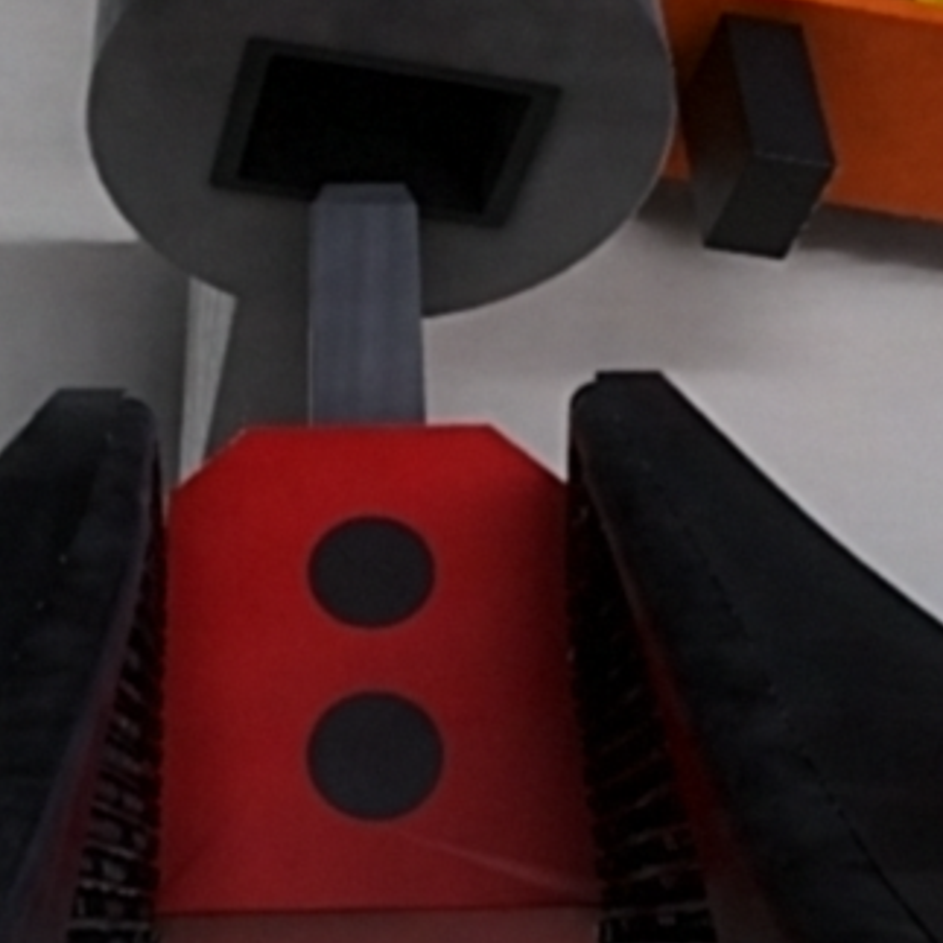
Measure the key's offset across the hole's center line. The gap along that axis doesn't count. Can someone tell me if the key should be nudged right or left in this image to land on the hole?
It should be nudged right.

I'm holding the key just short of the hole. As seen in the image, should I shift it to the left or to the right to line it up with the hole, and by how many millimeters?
To the right, 1.6 mm

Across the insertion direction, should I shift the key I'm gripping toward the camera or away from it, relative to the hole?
I should shift it toward the camera.

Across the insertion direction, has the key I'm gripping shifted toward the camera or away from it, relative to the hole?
It has shifted away from the camera.

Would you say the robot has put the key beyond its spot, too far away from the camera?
Yes

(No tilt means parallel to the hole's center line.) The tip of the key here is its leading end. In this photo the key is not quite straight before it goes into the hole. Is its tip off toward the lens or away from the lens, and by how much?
Toward the lens, 2°

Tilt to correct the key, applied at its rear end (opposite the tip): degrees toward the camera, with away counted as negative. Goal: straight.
2°

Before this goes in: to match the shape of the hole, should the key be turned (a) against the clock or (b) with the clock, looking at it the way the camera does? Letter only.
b

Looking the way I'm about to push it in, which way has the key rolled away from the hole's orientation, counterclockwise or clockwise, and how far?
Counterclockwise, 14°.

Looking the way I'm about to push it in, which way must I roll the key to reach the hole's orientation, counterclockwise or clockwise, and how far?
Clockwise, 14°.
